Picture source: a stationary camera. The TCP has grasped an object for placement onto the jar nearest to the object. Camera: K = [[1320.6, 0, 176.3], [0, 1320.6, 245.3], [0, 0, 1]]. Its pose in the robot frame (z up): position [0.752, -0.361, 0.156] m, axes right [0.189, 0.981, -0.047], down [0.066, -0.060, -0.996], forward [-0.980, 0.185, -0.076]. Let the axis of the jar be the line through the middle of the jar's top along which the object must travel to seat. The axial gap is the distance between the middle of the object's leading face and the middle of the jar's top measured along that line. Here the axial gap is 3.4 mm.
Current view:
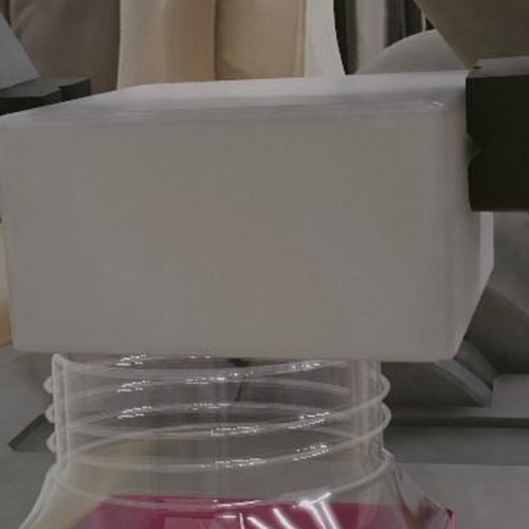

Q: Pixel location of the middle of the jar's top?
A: x=214, y=342
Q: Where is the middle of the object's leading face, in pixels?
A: x=273, y=305
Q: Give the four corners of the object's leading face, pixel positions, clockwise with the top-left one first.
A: x=6, y=353, x=151, y=264, x=495, y=265, x=453, y=364
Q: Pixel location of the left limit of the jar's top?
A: x=49, y=349
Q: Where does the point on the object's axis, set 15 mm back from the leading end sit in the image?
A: x=268, y=198
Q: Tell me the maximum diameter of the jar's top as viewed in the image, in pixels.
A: 327
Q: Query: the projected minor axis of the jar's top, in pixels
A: 50
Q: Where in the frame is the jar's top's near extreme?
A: x=211, y=371
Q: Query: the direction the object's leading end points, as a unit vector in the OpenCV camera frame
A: [0.06, 0.98, 0.18]
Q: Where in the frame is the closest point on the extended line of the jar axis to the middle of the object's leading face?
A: x=213, y=316
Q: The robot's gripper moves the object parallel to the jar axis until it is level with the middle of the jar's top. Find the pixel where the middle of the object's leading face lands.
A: x=274, y=329
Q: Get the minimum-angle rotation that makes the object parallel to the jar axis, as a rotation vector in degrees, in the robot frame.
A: [-2, -6, 0]
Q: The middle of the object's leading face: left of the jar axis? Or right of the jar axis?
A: Right
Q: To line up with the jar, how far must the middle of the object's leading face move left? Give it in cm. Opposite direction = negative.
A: +0.8
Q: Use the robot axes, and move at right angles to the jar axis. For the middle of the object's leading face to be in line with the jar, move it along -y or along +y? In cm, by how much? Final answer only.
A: 1.0 cm -y
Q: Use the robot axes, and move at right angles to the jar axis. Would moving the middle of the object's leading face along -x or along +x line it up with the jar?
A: +x
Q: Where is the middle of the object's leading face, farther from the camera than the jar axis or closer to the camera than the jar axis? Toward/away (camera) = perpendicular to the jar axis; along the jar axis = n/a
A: Farther
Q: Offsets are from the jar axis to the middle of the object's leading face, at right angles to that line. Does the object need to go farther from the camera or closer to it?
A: Closer to the camera, by 10 mm.
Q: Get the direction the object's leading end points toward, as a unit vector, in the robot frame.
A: [-0.10, 0.04, -0.99]
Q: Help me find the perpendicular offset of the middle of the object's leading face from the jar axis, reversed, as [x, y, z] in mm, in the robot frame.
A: [7.6, -10.3, 0.0]
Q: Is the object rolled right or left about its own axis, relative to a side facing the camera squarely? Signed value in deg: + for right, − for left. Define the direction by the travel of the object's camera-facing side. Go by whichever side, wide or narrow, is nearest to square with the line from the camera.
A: -15
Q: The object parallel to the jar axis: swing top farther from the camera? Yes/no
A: Yes
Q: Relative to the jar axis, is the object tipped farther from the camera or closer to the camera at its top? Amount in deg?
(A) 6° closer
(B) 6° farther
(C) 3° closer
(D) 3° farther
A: A
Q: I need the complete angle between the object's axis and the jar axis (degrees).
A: 6
